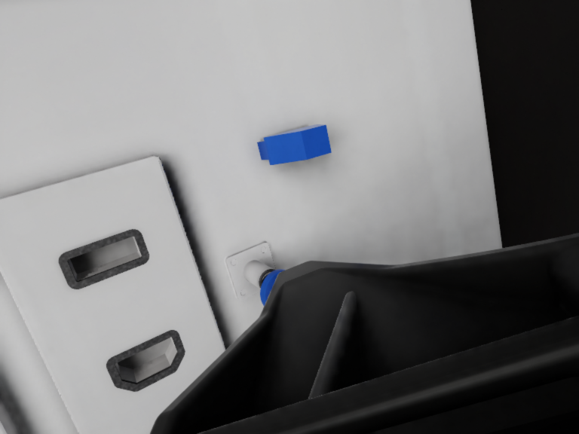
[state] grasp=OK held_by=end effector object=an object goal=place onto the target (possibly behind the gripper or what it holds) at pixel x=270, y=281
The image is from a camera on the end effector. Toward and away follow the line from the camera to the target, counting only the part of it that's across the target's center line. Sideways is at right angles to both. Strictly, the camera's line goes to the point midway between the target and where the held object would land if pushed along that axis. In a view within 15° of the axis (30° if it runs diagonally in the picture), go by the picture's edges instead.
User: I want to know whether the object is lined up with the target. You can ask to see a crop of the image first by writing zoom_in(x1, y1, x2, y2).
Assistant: zoom_in(220, 260, 320, 360)
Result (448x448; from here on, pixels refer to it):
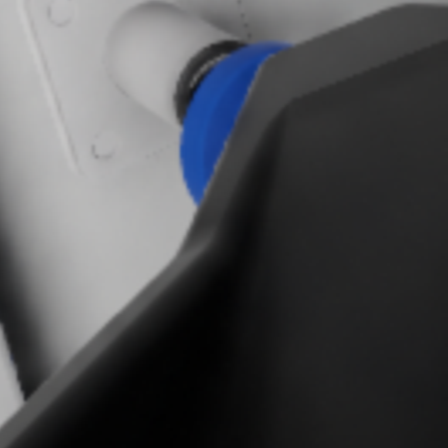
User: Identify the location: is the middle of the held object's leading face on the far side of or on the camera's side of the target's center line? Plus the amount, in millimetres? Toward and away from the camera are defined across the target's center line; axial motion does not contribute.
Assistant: far side, 2 mm
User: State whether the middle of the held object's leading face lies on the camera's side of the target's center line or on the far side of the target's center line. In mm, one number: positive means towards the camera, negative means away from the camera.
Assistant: -2
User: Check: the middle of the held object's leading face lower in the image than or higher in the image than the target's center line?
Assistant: lower
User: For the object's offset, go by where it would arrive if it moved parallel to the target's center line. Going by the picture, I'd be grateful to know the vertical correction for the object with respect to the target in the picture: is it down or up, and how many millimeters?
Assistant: Up, 1 mm
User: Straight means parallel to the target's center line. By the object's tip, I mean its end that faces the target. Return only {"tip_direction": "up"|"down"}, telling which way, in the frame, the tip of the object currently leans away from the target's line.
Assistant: {"tip_direction": "down"}
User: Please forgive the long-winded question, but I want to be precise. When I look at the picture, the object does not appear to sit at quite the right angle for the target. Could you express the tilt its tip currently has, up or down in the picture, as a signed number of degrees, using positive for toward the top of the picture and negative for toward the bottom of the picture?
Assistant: -7°
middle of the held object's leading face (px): (262, 136)
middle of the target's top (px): (228, 96)
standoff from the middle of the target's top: 4 mm
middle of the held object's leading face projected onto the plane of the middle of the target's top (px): (238, 121)
